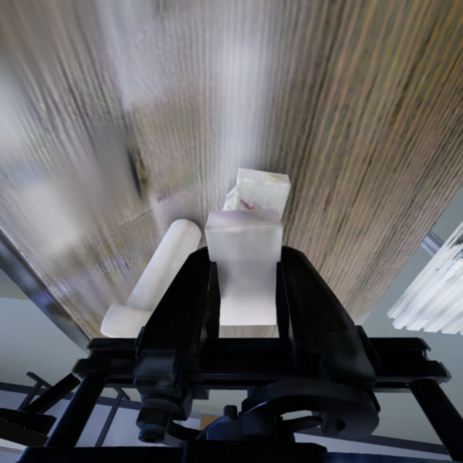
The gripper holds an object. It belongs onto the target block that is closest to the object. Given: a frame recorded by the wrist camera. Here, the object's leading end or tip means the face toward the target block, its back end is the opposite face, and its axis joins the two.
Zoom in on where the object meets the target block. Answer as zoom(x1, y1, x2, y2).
zoom(150, 110, 360, 320)
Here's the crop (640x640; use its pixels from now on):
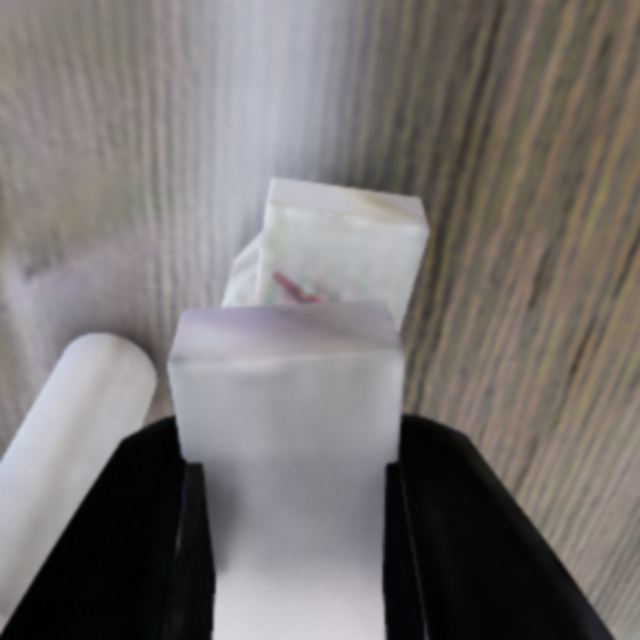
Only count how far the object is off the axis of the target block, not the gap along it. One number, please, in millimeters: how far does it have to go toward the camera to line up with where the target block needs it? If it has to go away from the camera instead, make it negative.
+1.8 mm
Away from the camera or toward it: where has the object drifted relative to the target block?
Away from it
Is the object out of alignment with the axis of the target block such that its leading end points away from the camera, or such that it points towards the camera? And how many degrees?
Away, 5°
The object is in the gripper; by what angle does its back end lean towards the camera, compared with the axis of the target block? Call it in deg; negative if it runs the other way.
5
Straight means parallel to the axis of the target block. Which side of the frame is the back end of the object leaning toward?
Right
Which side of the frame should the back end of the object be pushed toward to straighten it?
Left
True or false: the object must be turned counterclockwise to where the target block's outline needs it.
False
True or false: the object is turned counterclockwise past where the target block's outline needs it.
True
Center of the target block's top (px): (320, 356)
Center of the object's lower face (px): (290, 464)
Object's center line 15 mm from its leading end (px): (293, 532)
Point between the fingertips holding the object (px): (290, 483)
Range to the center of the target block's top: 12.5 cm
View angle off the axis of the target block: 35°
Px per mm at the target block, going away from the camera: 4.1
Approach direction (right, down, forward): [0.10, -0.59, 0.80]
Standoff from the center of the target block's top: 29.0 mm
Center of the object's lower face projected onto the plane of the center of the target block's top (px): (298, 362)
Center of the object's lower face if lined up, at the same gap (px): (317, 458)
